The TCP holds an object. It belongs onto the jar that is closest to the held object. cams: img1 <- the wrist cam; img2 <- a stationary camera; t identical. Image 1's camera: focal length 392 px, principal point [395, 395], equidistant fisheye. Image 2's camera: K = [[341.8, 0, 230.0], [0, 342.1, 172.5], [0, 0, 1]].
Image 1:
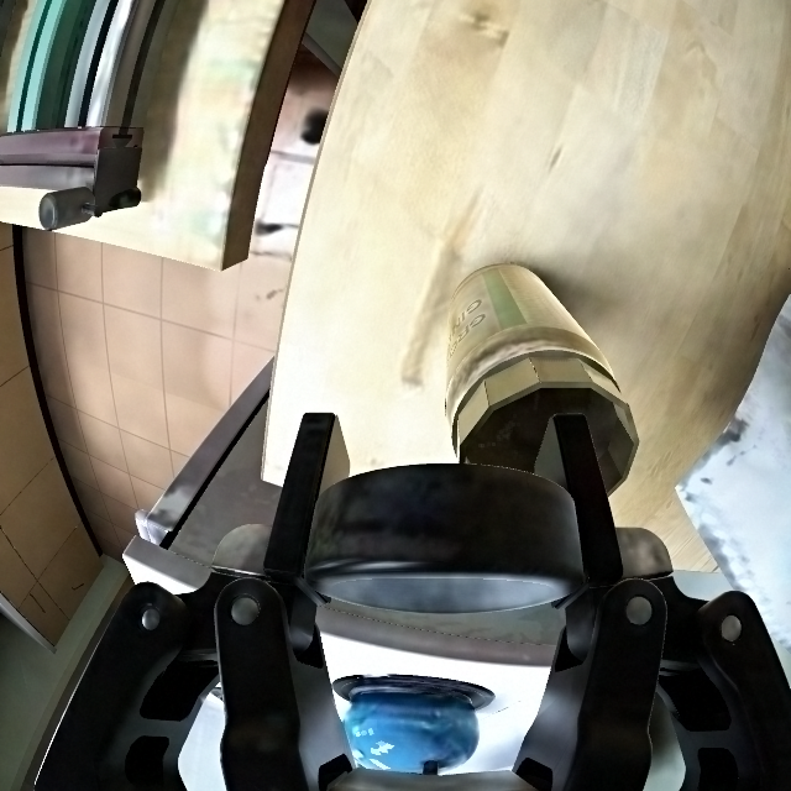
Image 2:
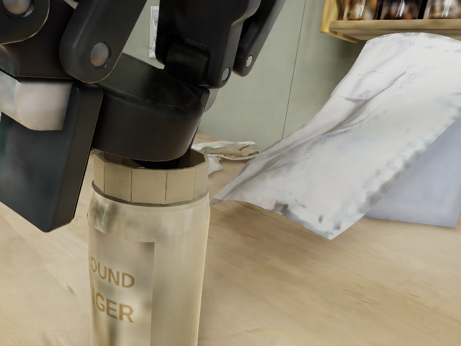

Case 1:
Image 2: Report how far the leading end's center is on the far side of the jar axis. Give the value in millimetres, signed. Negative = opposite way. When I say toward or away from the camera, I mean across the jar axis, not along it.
-19

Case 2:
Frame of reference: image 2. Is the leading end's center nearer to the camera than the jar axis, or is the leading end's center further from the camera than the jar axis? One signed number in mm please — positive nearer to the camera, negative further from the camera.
19

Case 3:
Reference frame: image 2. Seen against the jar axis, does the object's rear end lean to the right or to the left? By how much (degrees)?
Right, 16 degrees

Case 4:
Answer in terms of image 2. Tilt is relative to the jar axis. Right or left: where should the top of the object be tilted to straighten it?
left

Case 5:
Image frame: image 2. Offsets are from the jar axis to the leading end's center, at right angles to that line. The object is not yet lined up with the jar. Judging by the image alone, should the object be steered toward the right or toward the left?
Toward the right

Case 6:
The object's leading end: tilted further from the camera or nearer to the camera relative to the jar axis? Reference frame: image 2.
Further

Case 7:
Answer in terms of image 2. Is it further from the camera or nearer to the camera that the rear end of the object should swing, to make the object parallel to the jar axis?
Further
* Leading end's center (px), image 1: [444, 520]
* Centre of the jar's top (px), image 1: [550, 464]
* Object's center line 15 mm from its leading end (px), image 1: [443, 598]
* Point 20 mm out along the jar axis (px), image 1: [570, 533]
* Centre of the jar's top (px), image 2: [154, 154]
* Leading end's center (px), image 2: [113, 118]
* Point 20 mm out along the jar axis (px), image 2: [156, 101]
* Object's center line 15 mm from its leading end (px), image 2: [128, 73]
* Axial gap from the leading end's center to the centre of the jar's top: 16 mm
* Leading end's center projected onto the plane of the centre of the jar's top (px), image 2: [113, 167]
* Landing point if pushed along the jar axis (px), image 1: [445, 467]

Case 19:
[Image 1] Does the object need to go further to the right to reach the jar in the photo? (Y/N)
Y

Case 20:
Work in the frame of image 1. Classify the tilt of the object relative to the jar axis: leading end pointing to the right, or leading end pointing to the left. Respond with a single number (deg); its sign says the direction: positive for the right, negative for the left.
4

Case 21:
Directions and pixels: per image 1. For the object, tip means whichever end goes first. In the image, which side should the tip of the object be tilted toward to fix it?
Left
